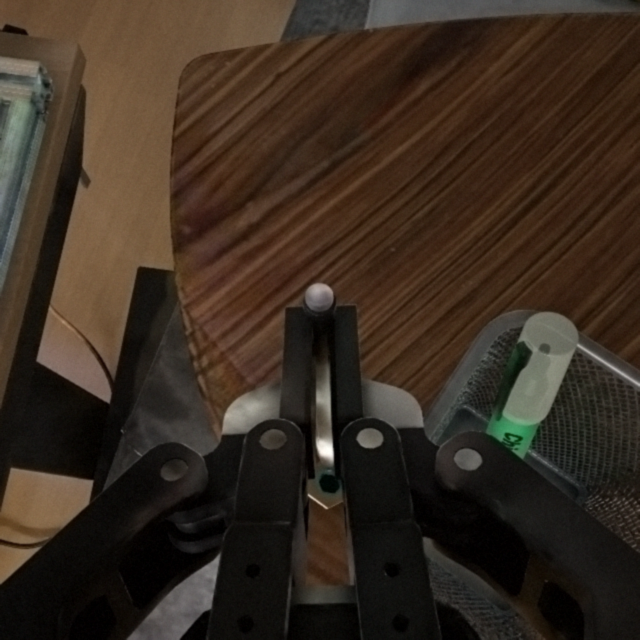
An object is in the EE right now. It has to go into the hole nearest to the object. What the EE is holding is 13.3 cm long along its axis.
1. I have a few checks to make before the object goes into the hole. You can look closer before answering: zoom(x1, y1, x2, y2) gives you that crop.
zoom(280, 430, 380, 530)
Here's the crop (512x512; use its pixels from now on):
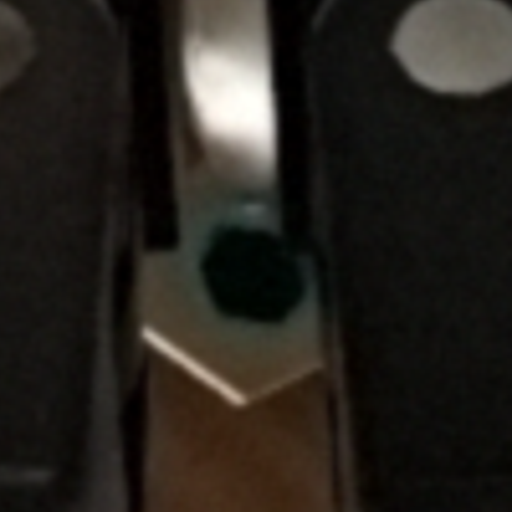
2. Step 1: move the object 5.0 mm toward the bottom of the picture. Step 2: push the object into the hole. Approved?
No. Tilt the object's rear end 14 deg toward the bottom of the picture, pivoting on its leading end. Then make that move, and guide it straight in.
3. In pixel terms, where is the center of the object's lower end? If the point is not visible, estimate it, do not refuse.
[251, 196]
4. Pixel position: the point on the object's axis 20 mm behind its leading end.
[246, 112]
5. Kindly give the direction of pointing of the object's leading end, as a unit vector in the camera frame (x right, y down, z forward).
[0.03, 0.48, 0.88]
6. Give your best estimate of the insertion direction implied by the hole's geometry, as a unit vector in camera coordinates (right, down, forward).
[0.00, 0.26, 0.97]
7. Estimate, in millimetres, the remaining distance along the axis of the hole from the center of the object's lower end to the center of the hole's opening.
Hard to tell from nearly end-on: probably 0 to 10 mm. A side view would help.
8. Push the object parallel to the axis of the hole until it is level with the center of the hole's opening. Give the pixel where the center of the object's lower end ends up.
[251, 196]
